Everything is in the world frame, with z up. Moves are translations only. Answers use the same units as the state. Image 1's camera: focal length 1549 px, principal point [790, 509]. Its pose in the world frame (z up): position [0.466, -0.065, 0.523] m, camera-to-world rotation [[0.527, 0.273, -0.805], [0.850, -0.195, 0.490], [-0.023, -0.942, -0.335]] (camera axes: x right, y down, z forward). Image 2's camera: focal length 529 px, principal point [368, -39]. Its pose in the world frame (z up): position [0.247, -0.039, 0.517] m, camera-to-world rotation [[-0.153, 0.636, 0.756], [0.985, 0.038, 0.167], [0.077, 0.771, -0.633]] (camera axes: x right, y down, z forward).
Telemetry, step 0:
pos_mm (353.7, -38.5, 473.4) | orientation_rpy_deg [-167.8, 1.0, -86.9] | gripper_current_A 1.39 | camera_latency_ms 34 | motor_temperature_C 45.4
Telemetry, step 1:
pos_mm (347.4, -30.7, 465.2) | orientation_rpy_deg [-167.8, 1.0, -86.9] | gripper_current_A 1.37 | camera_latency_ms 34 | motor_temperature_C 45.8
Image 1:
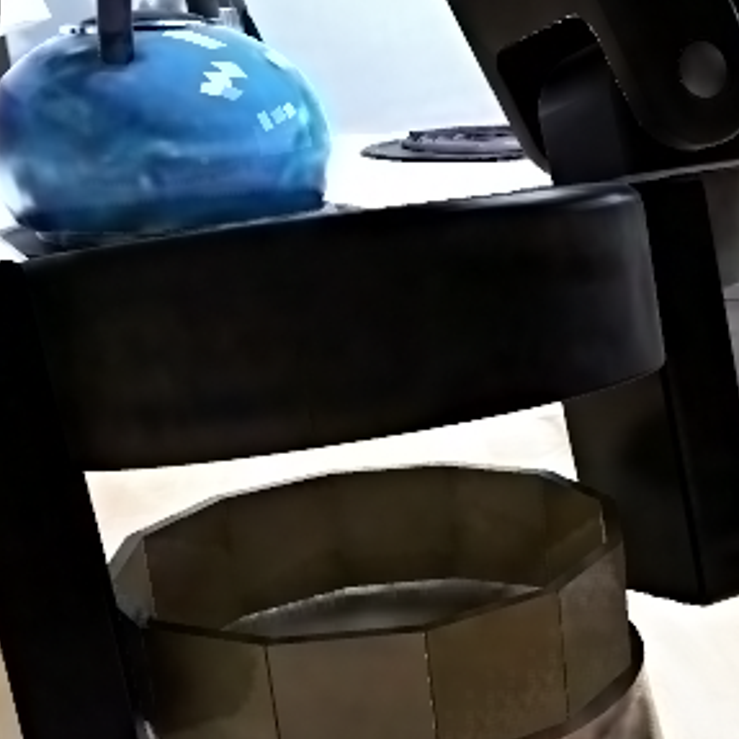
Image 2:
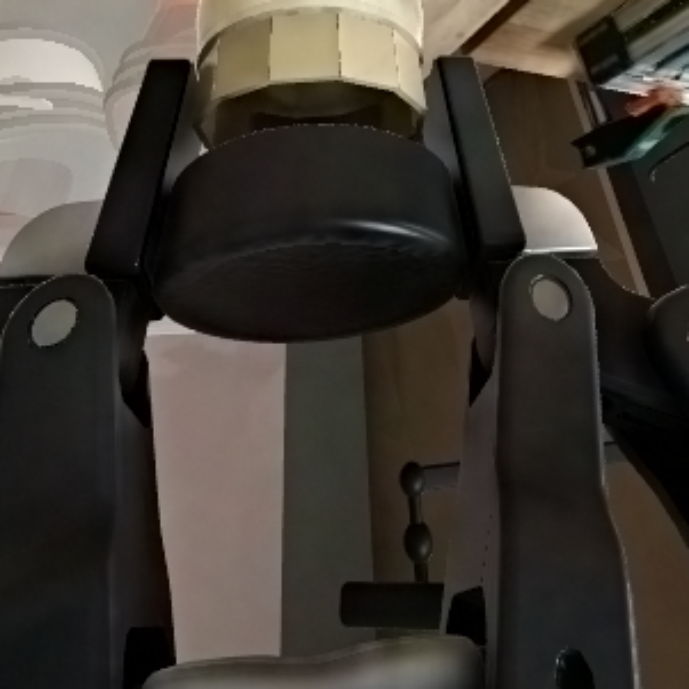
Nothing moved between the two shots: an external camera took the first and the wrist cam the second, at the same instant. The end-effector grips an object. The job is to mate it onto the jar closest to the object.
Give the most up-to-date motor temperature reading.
45.8 C

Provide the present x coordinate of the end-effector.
347.4 mm

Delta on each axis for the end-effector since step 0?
(-6.3, 7.8, -8.2)

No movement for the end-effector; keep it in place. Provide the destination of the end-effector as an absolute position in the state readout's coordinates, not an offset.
(347.4, -30.7, 465.2)

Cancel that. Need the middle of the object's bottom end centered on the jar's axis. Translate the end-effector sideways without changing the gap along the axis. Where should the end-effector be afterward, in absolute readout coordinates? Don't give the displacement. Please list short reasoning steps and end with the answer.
Now at (347.4, -30.7, 465.2)
Move by (-2.3, -0.3, 0.0)
x: 347.4 - 2.3 = 345.1
y: -30.7 - 0.3 = -31.0
z: 465.2 + 0.0 = 465.2
=> (345.1, -31.0, 465.2)
